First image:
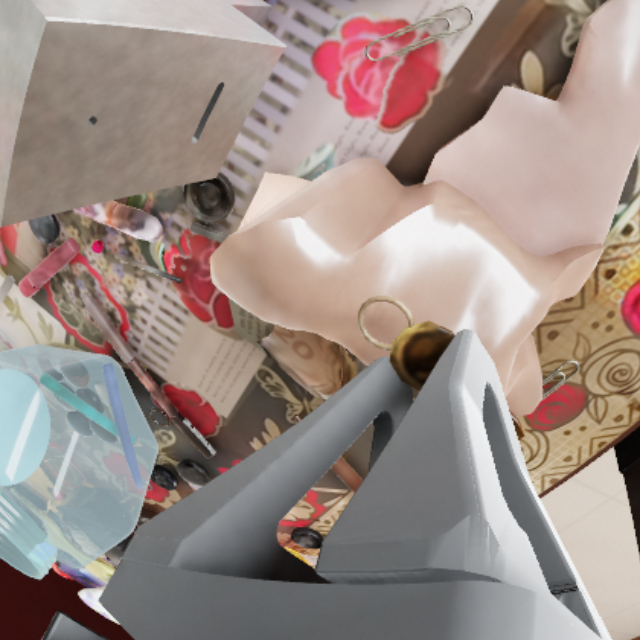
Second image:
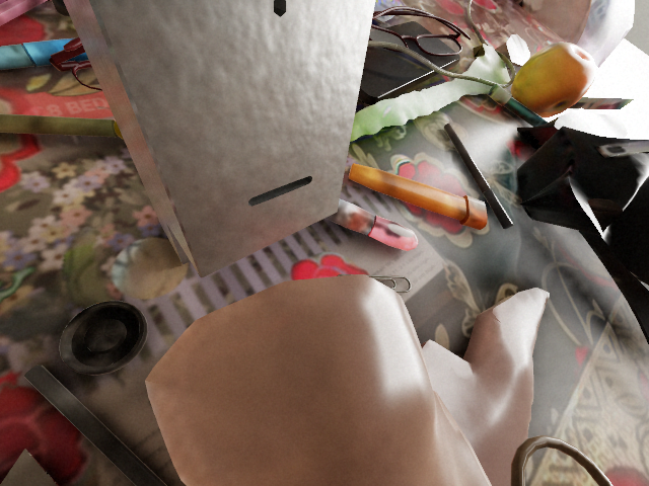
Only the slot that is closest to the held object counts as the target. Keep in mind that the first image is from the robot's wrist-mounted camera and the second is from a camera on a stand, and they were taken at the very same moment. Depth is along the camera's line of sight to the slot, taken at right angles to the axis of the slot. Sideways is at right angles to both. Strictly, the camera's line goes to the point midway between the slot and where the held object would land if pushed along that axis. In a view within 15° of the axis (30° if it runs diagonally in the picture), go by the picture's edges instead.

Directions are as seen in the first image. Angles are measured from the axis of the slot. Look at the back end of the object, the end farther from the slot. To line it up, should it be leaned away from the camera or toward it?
Toward it

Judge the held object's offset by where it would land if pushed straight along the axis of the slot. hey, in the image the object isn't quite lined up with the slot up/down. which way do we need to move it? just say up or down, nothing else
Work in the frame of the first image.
up

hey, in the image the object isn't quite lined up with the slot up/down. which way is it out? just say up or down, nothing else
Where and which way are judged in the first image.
down
